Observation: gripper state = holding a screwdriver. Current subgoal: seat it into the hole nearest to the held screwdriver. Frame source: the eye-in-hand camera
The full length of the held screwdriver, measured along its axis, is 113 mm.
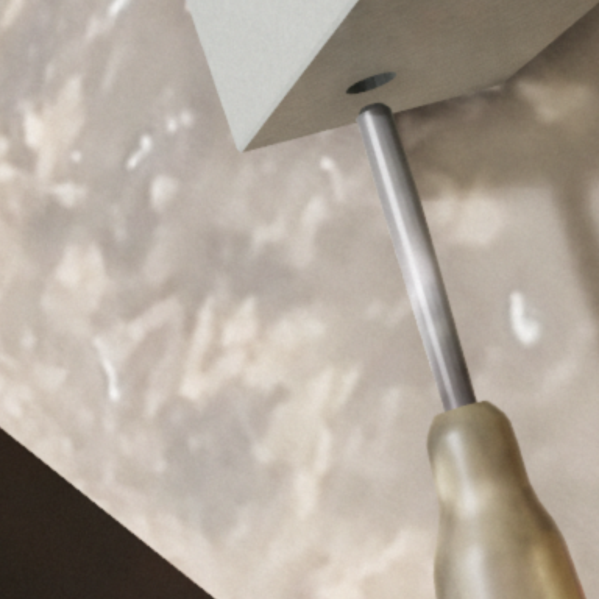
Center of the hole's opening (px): [370, 83]
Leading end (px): [371, 107]
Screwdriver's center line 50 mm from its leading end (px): [494, 504]
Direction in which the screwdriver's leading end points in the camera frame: [-0.30, -0.95, -0.03]
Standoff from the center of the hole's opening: 0.27 cm
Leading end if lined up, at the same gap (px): [378, 105]
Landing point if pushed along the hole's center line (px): [364, 85]
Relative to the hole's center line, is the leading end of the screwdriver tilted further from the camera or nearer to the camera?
Further
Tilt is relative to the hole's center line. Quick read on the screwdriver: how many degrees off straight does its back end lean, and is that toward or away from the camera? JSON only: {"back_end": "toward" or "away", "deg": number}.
{"back_end": "toward", "deg": 4}
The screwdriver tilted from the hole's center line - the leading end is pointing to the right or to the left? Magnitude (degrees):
Right, 1°
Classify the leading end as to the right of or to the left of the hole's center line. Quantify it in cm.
Left, 0.08 cm
